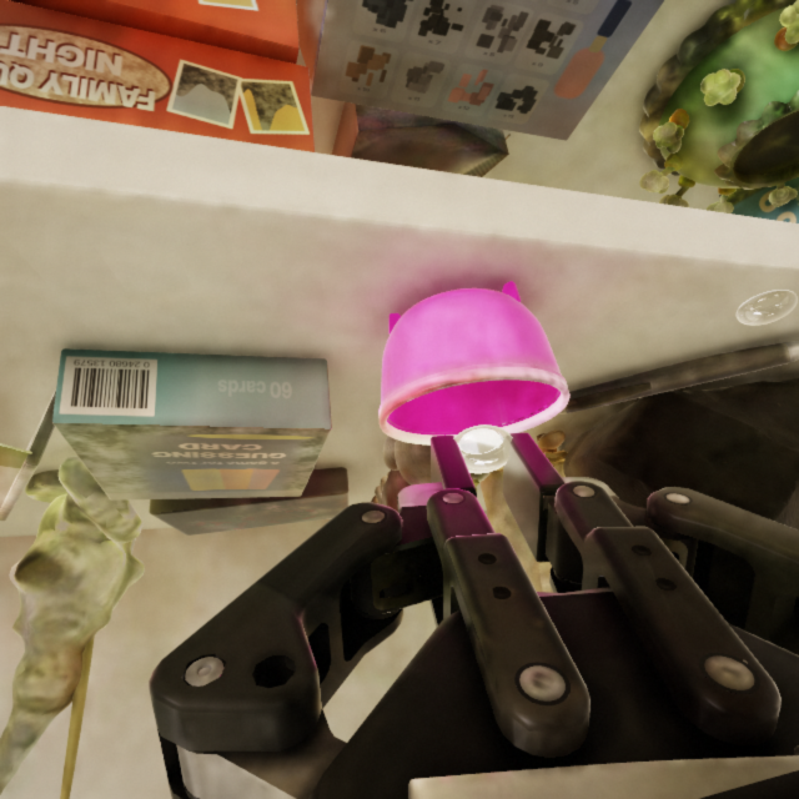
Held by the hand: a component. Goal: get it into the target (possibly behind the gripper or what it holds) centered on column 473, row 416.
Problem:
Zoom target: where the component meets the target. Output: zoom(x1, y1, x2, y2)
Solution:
zoom(300, 220, 640, 560)
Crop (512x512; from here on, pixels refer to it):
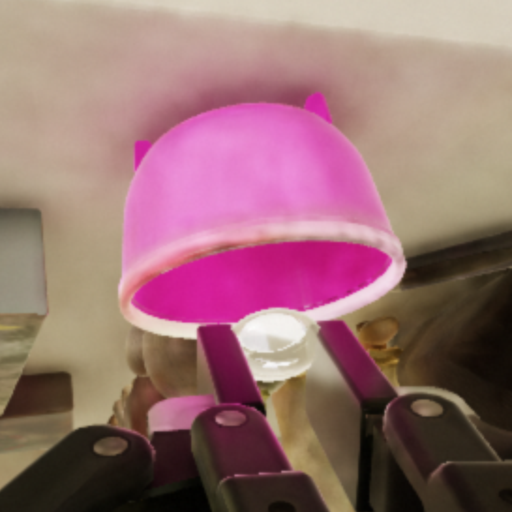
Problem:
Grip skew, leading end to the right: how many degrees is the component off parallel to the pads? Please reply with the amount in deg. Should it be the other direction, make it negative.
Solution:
1
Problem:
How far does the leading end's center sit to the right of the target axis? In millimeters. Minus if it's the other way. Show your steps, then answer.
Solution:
Leading end at [270, 332], target at [261, 295]
Gap along the axis ≈ 8.1 mm
Pushed straight in, it lands at [264, 295]
Its miss has a component of 3.1 px to the right
Scale that way ≈ 4.94 px/mm
Offset = 3.1 / 4.94 = 0.6 mm
Answer: 0.6
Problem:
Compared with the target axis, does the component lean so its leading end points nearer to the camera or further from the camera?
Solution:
further
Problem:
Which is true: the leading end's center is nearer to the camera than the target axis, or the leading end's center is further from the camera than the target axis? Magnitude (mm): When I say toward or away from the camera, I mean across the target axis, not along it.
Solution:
nearer, 0.2 mm
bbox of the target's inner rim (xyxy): [130, 242, 395, 337]
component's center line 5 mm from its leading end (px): [274, 353]
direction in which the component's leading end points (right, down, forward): [-0.06, -0.74, 0.67]
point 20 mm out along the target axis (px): [277, 391]
